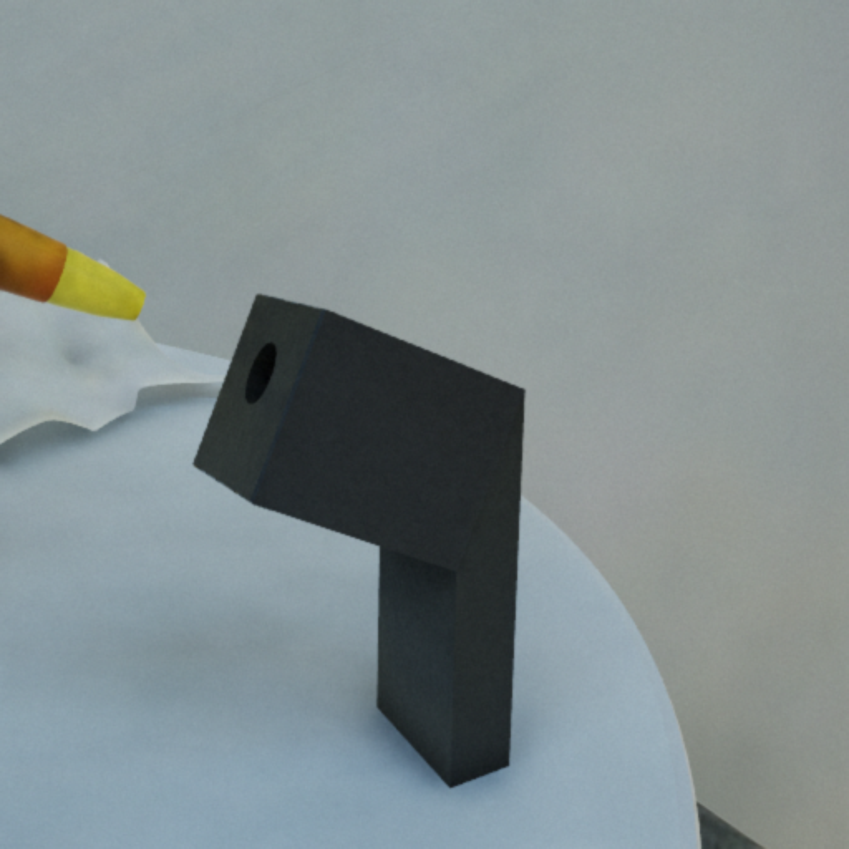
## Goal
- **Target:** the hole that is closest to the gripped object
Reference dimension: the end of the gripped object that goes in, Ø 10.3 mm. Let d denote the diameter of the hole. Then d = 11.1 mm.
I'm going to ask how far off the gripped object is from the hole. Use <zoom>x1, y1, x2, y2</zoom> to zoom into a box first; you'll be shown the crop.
<zoom>0, 60, 480, 540</zoom>
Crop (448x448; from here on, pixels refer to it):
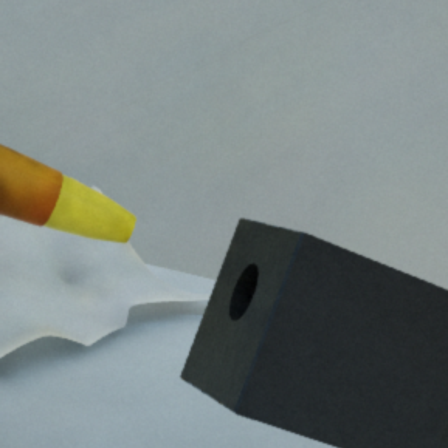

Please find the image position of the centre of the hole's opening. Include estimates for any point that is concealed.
x=243, y=292

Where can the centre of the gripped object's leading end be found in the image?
x=132, y=230

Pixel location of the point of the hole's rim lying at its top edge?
x=254, y=263

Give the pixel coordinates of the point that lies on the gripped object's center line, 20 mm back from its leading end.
x=21, y=188

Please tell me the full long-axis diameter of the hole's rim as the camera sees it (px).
61 px

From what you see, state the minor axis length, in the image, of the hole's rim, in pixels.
20 px

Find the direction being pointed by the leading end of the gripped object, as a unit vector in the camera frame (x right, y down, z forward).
[0.84, 0.32, 0.43]

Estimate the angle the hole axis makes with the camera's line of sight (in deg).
71°

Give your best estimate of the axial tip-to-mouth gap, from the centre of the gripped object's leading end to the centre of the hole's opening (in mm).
23.1 mm

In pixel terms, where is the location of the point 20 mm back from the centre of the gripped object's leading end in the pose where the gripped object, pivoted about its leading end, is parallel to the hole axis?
x=21, y=188

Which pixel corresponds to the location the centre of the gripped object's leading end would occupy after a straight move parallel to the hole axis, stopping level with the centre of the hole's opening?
x=250, y=275

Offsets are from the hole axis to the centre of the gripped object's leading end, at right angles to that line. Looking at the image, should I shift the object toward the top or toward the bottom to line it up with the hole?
Shift it toward the bottom of the image.

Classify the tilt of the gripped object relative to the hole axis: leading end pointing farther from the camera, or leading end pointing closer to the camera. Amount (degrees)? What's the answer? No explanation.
0°
